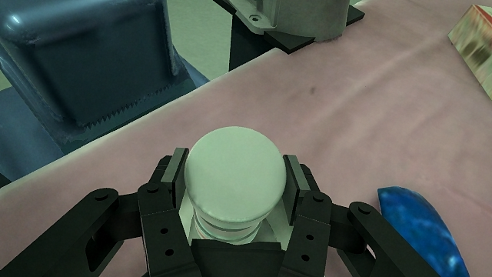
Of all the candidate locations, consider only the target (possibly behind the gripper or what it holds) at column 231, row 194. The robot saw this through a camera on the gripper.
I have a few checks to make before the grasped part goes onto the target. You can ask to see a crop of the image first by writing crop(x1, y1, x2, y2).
crop(140, 90, 310, 260)
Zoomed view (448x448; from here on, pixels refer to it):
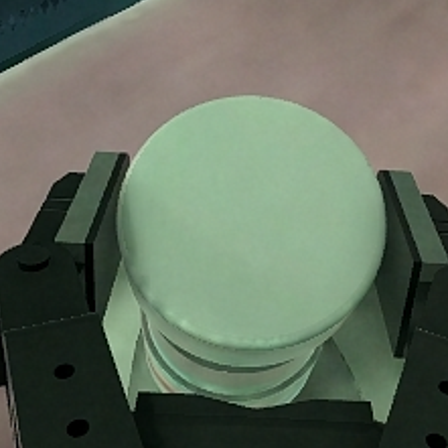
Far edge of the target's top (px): (254, 192)
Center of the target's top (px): (241, 275)
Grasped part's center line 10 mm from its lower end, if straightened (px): (251, 219)
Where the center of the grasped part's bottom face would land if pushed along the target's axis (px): (245, 258)
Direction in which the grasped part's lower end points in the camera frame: [-0.10, 0.48, 0.87]
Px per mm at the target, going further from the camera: 4.0
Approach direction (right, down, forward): [-0.11, 0.59, 0.80]
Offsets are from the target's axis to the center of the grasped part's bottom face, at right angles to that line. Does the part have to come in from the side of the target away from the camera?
Yes
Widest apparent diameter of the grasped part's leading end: 244 px
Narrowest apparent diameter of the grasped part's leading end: 232 px
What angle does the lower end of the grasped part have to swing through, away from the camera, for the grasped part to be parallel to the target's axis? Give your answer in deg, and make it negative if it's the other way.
-7
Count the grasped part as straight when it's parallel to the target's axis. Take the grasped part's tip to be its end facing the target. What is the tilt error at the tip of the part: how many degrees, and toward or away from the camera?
7° away from the camera
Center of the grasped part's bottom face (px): (248, 240)
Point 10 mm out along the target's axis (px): (244, 256)
